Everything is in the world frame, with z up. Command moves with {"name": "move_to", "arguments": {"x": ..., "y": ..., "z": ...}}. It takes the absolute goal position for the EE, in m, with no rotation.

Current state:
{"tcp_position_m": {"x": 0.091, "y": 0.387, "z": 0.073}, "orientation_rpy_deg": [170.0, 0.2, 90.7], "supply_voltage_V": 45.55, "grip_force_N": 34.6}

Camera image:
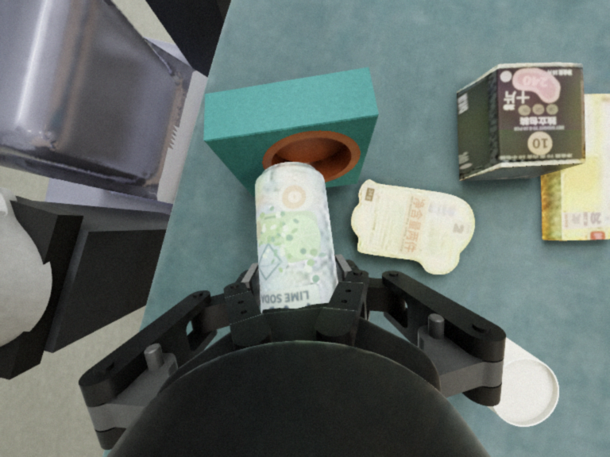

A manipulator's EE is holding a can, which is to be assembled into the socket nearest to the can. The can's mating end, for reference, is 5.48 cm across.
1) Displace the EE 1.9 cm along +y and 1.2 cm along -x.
{"name": "move_to", "arguments": {"x": 0.079, "y": 0.406, "z": 0.073}}
